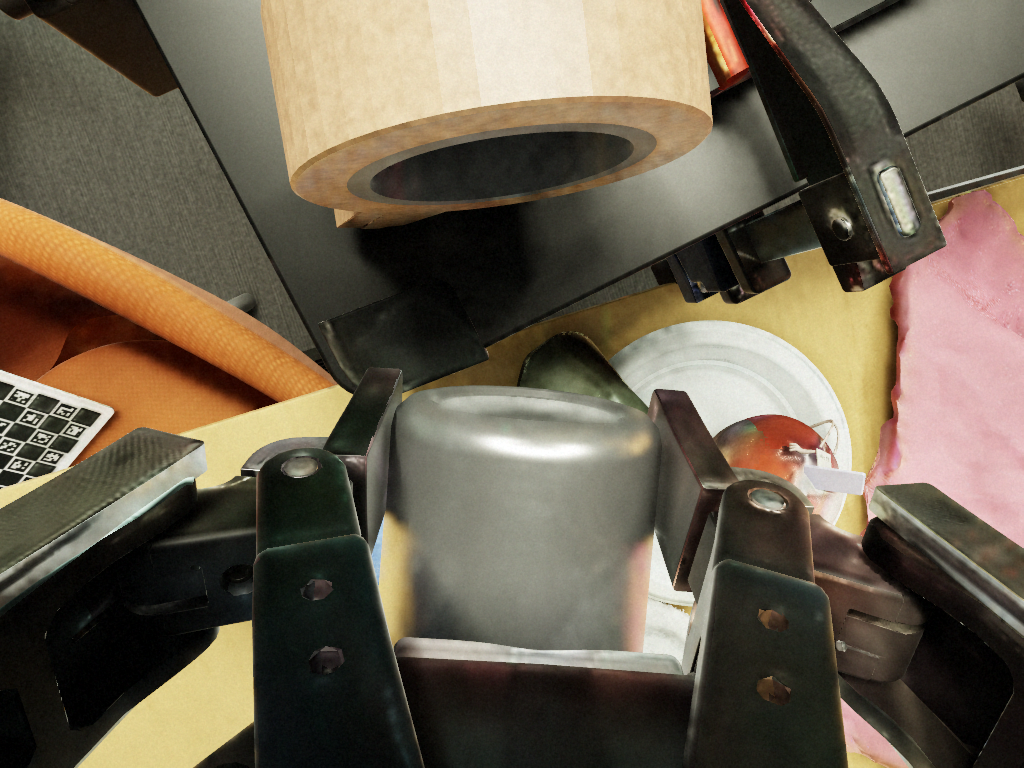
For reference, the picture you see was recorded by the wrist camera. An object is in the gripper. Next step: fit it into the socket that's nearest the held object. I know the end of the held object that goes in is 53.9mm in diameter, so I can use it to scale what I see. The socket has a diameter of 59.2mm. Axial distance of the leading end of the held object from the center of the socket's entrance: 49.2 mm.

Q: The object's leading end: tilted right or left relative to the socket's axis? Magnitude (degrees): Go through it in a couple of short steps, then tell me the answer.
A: Leading end at (528, 401)
30 mm back along its center line: (516, 545)
If it were straight, that would be at (548, 545)
The difference has a component of 31.4 px left
At about 4.88 px/mm, that's 31.4 / 4.88 = 6.4 mm
Its back end leans asin(6.4 / 30) = 12° that way, so its leading end points right
Answer: Right, 12 deg
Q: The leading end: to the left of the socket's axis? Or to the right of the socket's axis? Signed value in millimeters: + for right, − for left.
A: -0.9
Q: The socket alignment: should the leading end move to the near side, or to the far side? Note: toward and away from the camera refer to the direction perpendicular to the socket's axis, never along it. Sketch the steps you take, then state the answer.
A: Leading end at (528, 401), socket at (501, 172)
Gap along the axis ≈ 49.2 mm
Pushed straight in, it lands at (494, 146)
Its miss has a component of 26.5 px to the near side
Scale that way ≈ 1.13 px/mm
Offset = 26.5 / 1.13 = 23.5 mm
Answer: Far side
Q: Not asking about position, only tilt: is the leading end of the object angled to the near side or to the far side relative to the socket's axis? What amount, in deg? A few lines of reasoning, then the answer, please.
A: If it were straight, the object would be seen about 98° from end-on
It's seen about 99° from end-on
Its back end leans 99 - 98 = 1° to the far side, so its leading end points to the near side
Answer: Near side, 1 deg
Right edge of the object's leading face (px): (650, 411)
